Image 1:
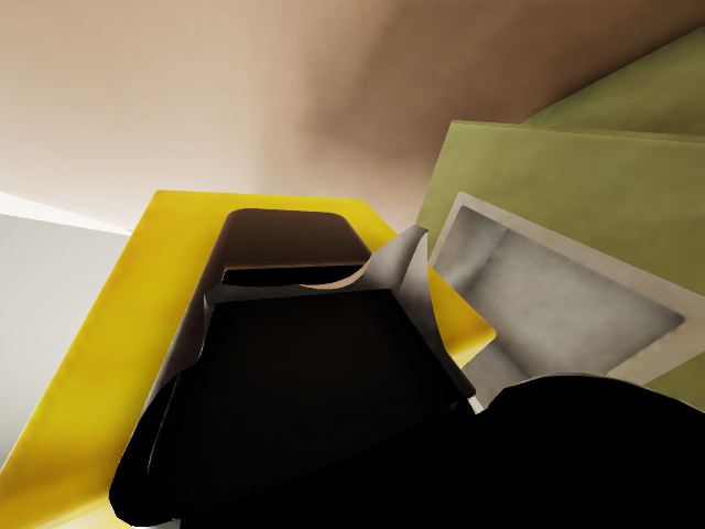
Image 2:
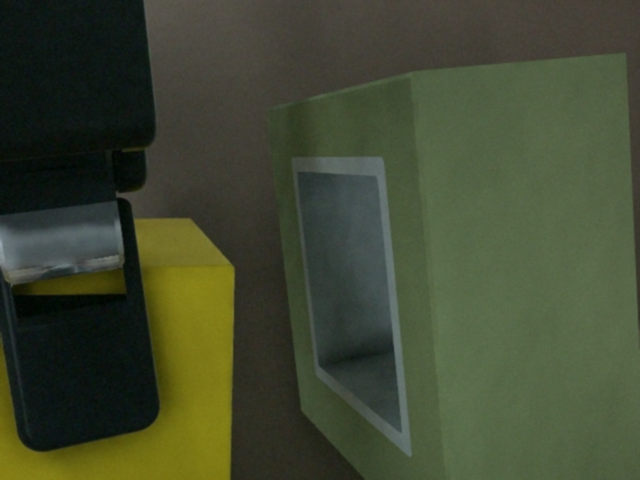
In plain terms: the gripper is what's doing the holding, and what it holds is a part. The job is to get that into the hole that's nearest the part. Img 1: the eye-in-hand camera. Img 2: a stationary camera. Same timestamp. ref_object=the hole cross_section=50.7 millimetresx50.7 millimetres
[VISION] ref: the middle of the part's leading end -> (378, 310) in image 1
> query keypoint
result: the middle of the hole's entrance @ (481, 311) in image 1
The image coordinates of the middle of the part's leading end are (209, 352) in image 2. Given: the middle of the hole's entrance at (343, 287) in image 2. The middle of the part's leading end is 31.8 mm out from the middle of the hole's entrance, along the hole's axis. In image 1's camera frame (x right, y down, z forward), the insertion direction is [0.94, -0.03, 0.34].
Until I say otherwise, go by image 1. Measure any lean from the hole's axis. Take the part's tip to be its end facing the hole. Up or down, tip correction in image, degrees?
Down 5°
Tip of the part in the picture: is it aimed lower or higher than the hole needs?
higher
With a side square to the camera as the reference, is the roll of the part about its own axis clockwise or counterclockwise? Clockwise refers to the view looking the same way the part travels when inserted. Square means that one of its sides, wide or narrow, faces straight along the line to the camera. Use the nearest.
Counterclockwise
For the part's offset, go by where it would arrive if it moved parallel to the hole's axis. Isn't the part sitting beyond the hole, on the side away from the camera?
Yes
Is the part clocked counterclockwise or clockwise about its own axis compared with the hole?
Clockwise
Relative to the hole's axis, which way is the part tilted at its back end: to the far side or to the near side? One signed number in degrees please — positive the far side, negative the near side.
-5
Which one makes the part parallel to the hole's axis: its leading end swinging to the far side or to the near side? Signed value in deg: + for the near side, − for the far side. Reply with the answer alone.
5
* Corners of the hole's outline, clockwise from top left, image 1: (461, 204), (690, 318), (505, 439), (413, 309)
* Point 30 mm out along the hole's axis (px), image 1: (399, 324)
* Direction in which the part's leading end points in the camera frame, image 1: [0.89, -0.10, 0.44]
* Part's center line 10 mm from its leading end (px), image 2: (159, 356)
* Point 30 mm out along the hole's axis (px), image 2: (209, 311)
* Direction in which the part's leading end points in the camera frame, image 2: [0.95, -0.02, 0.32]
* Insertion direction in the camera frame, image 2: [0.94, -0.15, 0.31]
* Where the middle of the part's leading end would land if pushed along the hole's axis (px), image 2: (351, 324)
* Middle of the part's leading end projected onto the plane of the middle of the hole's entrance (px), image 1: (459, 300)
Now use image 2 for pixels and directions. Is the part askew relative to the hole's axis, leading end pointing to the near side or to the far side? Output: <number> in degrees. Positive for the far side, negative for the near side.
1
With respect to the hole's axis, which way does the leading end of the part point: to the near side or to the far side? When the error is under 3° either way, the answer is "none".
none
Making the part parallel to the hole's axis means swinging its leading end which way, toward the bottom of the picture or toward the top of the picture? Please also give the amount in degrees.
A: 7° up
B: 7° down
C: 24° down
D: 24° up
A
